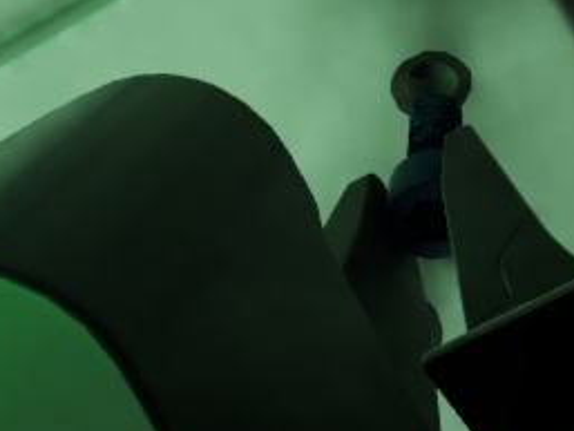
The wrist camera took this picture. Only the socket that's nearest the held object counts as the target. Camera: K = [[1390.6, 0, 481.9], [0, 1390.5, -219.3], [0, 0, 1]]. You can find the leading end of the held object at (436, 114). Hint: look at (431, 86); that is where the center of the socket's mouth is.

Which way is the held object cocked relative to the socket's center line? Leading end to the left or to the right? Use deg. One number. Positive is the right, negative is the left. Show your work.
Leading end at (436, 114)
20 mm back along its center line: (434, 188)
If it were straight, that would be at (449, 188)
The difference has a component of 15.3 px to the left
At about 6.96 px/mm, that's 15.3 / 6.96 = 2.2 mm
Its tail end leans asin(2.2 / 20) = 6° that way, so its leading end points to the right
Answer: 6
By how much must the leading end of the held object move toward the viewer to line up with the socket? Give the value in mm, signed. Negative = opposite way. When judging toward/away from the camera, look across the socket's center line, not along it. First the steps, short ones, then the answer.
Leading end at (436, 114), socket at (431, 86)
Gap along the axis ≈ 4.4 mm
Pushed straight in, it lands at (433, 99)
Its miss has a component of 13.8 px away from the viewer
Scale that way ≈ 5.45 px/mm
Offset = 13.8 / 5.45 = 2.5 mm
Answer: 2.5
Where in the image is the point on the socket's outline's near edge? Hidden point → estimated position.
(427, 62)
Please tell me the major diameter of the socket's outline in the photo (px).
55
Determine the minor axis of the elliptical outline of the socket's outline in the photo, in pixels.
48
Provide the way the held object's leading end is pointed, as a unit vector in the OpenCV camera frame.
[-0.02, -0.31, 0.95]
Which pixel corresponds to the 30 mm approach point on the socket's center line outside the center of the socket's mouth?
(451, 196)
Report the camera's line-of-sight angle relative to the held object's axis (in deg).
31
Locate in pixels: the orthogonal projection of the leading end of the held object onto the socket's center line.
(434, 100)
